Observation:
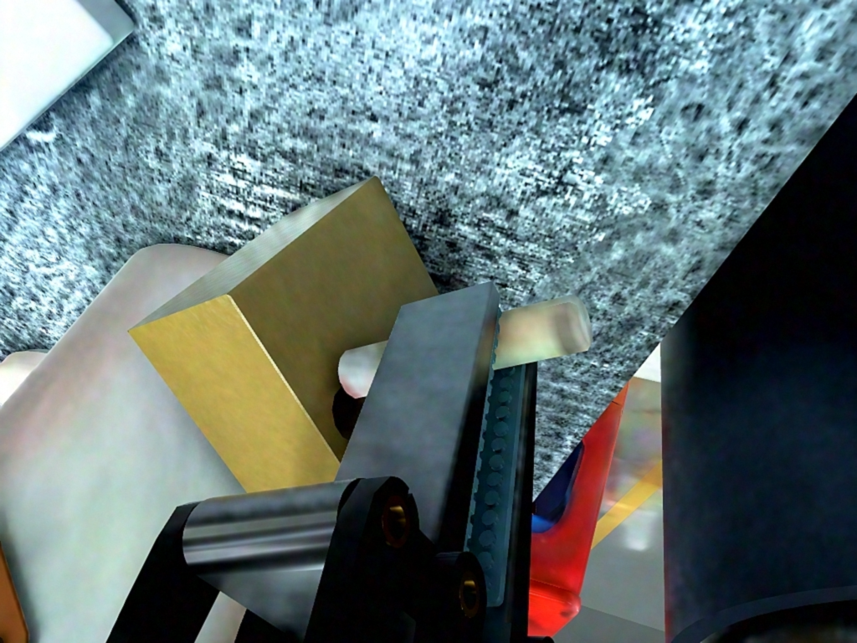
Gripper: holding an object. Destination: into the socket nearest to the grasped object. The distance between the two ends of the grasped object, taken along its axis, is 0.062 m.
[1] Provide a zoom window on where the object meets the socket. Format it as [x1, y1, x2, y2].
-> [190, 260, 420, 490]
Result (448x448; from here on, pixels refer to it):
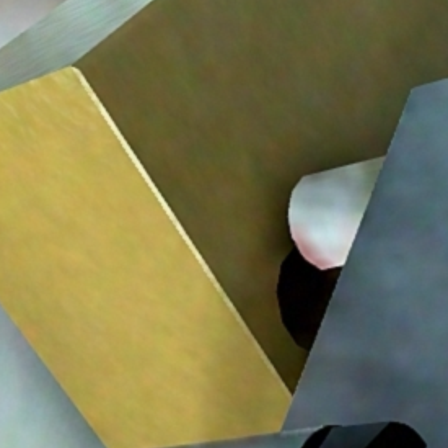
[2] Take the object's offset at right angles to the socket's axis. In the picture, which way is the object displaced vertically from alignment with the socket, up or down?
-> Up
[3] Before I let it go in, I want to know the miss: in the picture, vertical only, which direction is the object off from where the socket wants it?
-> Up
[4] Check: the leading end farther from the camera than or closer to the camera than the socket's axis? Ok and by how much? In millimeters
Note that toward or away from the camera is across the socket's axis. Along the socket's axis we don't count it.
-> Closer, 0.2 mm
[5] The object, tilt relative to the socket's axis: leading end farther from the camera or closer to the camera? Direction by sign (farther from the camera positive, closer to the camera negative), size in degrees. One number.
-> -5
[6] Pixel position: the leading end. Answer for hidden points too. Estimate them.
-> (311, 223)
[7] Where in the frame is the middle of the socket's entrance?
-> (315, 297)
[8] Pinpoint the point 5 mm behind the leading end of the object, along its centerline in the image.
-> (342, 216)
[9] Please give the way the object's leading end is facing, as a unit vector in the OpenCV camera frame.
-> [-0.87, 0.22, 0.45]
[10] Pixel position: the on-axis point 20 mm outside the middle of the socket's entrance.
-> (437, 274)
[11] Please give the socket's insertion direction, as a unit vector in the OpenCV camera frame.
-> [-0.82, 0.22, 0.52]
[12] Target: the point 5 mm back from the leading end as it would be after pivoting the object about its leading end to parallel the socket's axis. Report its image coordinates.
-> (340, 216)
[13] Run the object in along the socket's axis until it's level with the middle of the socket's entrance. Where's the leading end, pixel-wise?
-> (300, 226)
